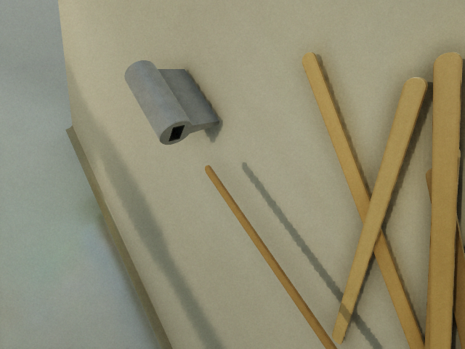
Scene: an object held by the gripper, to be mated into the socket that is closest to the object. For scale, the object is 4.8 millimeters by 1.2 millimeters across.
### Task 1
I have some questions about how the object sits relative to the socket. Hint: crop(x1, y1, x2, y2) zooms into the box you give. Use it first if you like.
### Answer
crop(130, 90, 300, 260)
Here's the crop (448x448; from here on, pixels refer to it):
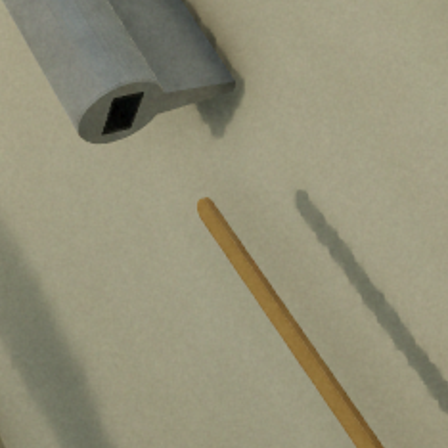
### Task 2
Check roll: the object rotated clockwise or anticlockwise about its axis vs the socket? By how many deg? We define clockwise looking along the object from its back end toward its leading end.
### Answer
Can't tell exactly from this view: probably between 14° clockwise and 18° anticlockwise. I'd look again from closer, or from another side.
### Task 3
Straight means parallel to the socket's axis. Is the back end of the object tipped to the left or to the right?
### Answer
right
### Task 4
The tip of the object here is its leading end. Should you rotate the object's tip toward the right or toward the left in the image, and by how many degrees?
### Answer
Toward the right, 3°
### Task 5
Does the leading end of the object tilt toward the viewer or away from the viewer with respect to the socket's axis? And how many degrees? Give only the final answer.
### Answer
Away, 3°
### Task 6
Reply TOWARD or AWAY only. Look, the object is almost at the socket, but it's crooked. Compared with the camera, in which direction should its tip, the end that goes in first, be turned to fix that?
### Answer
TOWARD
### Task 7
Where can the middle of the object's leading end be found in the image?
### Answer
(200, 200)
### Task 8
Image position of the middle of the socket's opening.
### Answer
(122, 114)
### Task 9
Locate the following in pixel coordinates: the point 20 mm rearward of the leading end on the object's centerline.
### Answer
(265, 295)
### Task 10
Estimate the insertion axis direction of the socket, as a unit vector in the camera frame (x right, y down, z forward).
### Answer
[-0.52, -0.81, 0.28]
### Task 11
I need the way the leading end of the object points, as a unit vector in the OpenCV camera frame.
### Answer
[-0.55, -0.77, 0.32]
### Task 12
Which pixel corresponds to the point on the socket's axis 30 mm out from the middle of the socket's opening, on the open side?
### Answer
(204, 251)
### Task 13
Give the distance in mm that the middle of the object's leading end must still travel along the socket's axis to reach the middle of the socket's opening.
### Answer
22 mm
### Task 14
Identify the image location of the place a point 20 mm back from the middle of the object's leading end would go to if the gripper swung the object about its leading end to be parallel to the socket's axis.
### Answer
(261, 300)
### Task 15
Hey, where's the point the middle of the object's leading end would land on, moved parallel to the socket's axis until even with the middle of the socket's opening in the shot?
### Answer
(139, 101)
